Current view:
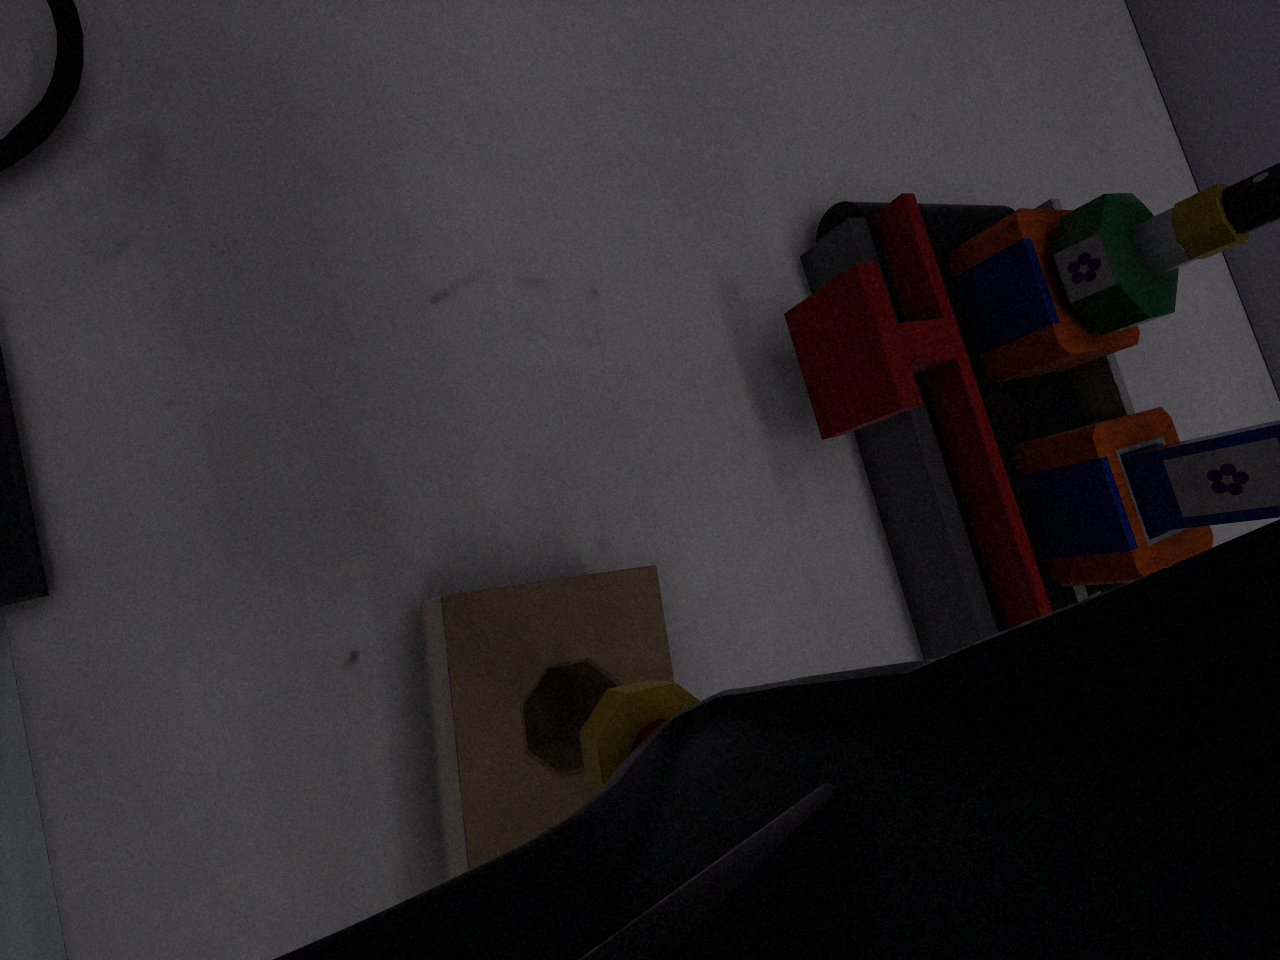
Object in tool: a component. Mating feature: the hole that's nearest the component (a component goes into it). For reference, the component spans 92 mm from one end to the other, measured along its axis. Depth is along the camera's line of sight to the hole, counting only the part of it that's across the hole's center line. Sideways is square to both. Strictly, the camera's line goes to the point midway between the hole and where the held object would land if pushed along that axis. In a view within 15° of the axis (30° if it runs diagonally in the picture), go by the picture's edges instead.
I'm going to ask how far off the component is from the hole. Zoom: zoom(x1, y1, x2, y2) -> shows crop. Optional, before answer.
zoom(400, 540, 630, 770)
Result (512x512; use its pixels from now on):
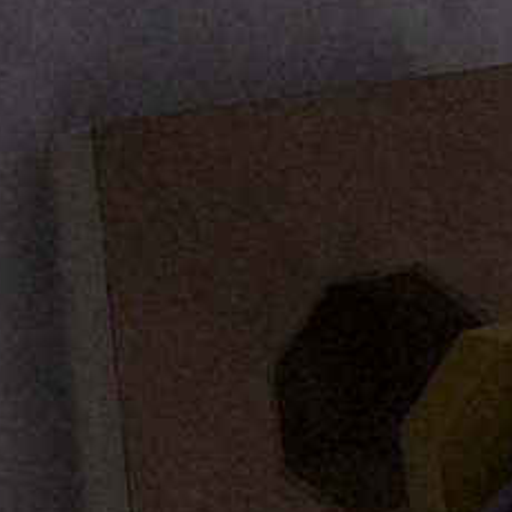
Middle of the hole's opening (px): (389, 392)
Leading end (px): (474, 428)
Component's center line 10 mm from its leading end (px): (506, 442)
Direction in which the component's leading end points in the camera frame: [-0.31, 0.25, 0.92]
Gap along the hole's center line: 24 mm
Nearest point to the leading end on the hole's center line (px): (477, 426)
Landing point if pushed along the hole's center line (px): (387, 394)
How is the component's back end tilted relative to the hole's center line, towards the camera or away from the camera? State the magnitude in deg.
Towards, 7.3 degrees
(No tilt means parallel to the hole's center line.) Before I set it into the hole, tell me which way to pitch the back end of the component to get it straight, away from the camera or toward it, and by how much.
Away from the camera by 7.3°
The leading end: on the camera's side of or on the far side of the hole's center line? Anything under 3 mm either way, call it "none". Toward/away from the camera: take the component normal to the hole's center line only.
none
